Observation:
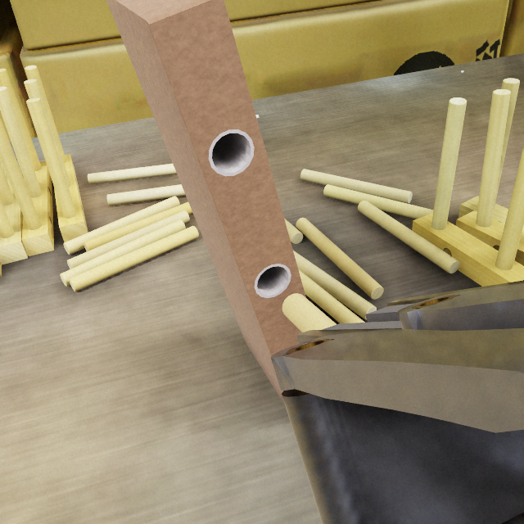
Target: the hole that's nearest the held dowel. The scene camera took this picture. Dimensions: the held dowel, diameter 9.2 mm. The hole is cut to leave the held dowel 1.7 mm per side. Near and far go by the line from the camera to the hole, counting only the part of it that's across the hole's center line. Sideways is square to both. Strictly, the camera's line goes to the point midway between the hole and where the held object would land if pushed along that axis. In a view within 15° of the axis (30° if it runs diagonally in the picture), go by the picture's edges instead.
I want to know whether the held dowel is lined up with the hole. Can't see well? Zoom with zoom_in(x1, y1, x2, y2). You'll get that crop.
zoom_in(220, 250, 350, 380)
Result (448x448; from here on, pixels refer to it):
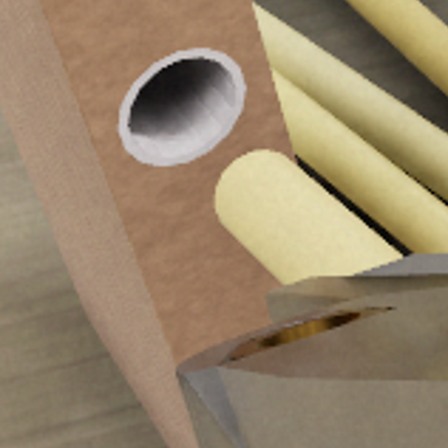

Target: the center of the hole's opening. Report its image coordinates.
(182, 108)

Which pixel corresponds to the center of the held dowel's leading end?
(255, 191)

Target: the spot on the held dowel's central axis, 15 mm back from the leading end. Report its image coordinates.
(320, 251)

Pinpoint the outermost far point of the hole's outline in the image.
(209, 141)

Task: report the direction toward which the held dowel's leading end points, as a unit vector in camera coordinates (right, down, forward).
[-0.35, -0.30, 0.89]

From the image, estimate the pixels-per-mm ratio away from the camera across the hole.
6.8

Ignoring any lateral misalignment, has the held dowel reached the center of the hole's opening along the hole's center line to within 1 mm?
no

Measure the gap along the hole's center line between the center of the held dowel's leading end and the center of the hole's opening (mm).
16.2 mm

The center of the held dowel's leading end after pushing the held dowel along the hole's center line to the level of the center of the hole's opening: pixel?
(186, 105)

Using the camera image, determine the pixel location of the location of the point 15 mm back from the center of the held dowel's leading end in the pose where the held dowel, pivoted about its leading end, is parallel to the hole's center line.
(328, 282)

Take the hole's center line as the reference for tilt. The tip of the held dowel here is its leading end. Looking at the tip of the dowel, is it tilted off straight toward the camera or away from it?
Away
